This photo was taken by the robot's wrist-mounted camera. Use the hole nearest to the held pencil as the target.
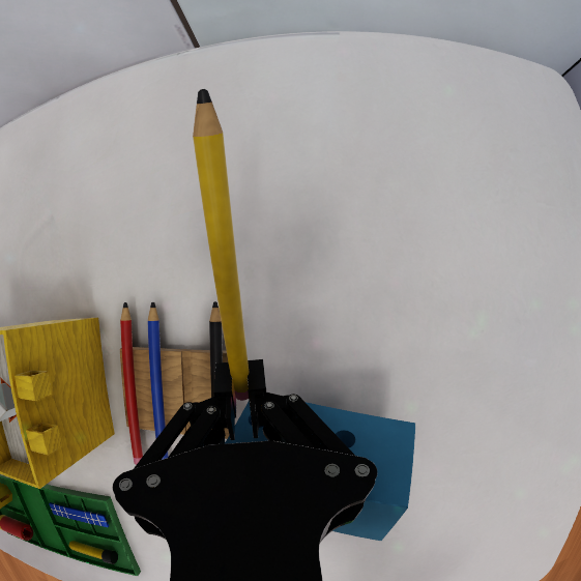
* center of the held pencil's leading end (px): (242, 394)
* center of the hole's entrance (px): (258, 419)
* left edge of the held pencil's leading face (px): (234, 395)
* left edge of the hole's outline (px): (248, 420)
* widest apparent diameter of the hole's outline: 21 px
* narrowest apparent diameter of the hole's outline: 16 px
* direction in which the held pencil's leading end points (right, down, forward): [0.07, 0.75, 0.65]
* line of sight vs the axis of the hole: 39°
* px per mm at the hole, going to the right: 1.8
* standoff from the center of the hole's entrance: 25.2 mm
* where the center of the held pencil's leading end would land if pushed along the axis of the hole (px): (247, 425)
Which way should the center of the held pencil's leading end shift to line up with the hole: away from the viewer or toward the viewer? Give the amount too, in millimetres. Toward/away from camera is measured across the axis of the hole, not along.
away, 3.5 mm
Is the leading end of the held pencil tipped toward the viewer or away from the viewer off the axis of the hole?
away
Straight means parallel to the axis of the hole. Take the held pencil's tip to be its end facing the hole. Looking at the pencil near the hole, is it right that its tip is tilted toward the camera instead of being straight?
No
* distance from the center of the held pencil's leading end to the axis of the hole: 7.5 mm
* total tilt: 8°
